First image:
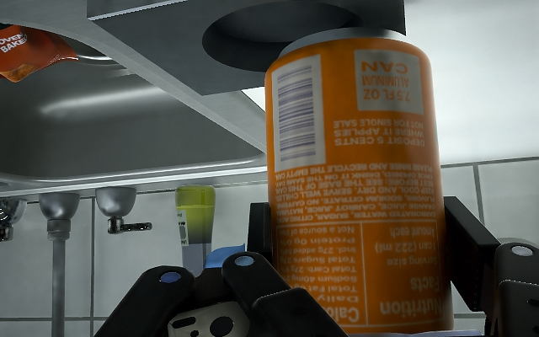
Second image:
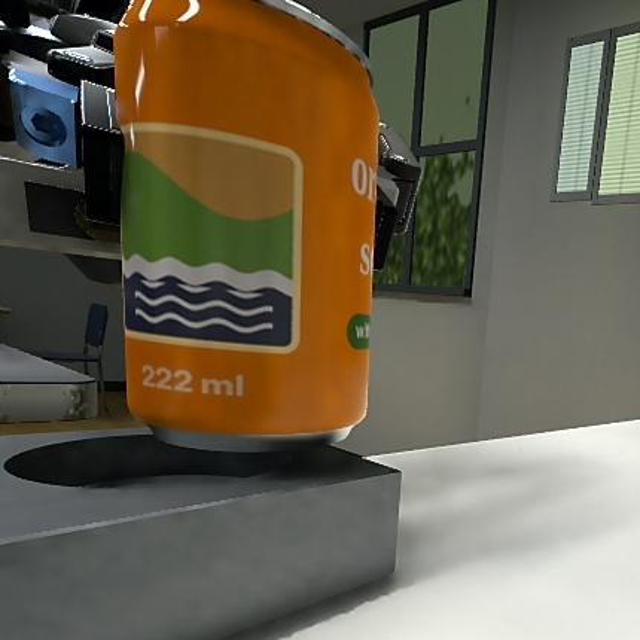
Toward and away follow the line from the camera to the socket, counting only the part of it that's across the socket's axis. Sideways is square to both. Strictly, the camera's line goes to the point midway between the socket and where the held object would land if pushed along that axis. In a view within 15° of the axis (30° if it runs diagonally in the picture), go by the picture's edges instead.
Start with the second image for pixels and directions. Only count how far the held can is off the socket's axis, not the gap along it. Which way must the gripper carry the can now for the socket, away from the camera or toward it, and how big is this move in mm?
Toward the camera, 2.4 mm.
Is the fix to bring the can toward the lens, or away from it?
Toward the lens, 2.4 mm.
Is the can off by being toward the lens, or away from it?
Away from the lens, 2.4 mm.
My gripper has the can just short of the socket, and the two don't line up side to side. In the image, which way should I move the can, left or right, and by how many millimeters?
Left, 21.4 mm
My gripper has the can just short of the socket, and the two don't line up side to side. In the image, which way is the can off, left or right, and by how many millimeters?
Right, 21.4 mm
